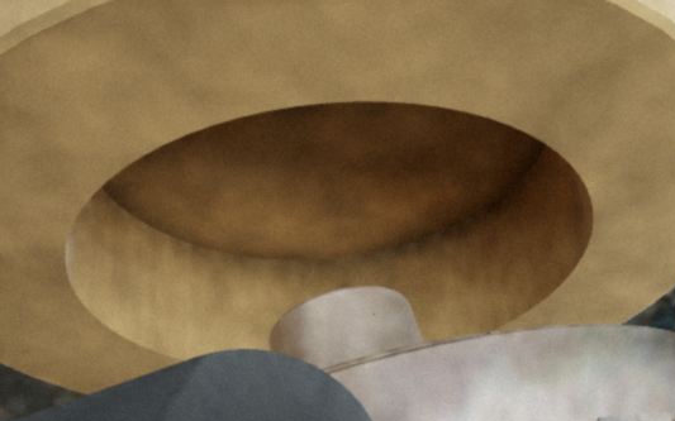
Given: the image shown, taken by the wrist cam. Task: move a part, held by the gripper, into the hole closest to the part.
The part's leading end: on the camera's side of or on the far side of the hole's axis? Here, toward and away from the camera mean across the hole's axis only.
camera's side
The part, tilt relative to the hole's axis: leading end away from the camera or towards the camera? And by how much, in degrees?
away, 2°
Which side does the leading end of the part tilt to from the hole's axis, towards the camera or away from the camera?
away
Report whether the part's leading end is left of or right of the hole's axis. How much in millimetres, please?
left, 0.6 mm
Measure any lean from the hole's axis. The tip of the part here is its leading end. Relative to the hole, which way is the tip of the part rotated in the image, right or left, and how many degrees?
Left, 9 degrees
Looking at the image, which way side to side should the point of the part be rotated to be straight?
Right
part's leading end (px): [339, 323]
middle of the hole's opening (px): [338, 268]
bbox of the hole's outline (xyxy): [65, 103, 593, 373]
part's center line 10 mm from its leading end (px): [358, 391]
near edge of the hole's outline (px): [321, 103]
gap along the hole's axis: 11.4 mm
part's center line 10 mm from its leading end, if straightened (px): [346, 394]
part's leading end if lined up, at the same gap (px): [345, 341]
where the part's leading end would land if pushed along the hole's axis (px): [332, 249]
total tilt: 9°
